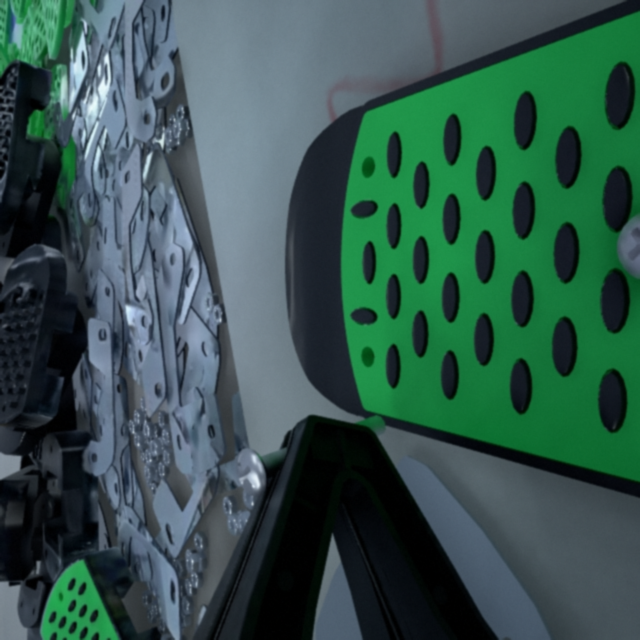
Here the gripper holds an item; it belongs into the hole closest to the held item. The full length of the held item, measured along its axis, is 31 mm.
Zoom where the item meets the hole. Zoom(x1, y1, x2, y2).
zoom(200, 300, 450, 550)
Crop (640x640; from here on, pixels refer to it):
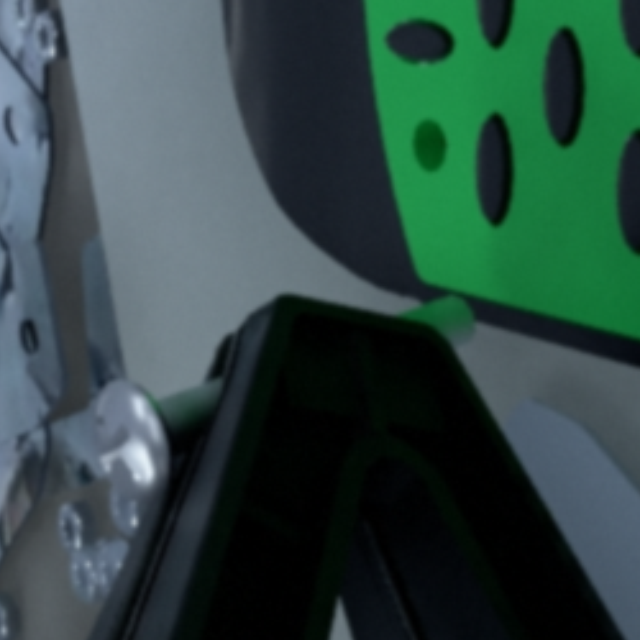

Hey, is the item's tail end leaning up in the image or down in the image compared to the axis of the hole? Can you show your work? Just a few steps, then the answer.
Leading end at (456, 320)
30 mm back along its center line: (125, 444)
If it were straight, that would be at (94, 378)
The difference has a component of 65.9 px down in the image
At about 16.02 px/mm, that's 65.9 / 16.02 = 4.1 mm
Its tail end leans asin(4.1 / 30) = 8° that way, so its leading end points up in the image
=> down

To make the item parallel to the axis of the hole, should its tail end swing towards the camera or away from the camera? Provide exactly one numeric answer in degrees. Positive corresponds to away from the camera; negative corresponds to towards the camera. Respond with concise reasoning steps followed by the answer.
If it were straight, the item would be seen about 52° from end-on
It's seen about 48° from end-on
Its tail end leans 52 - 48 = 4° towards the camera, so its leading end points away from the camera
=> 4

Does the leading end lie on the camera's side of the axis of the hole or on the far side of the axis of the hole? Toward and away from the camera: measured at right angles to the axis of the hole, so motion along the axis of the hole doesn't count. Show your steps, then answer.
Leading end at (456, 320), hole at (429, 145)
Gap along the axis ≈ 4.5 mm
Pushed straight in, it lands at (502, 313)
Its miss has a component of 50.5 px towards the camera
Scale that way ≈ 8.09 px/mm
Offset = 50.5 / 8.09 = 6.2 mm
=> camera's side

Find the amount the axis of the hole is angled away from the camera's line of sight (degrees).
52°

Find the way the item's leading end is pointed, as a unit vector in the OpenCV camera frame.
[0.75, -0.15, 0.64]

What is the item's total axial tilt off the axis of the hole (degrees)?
9°
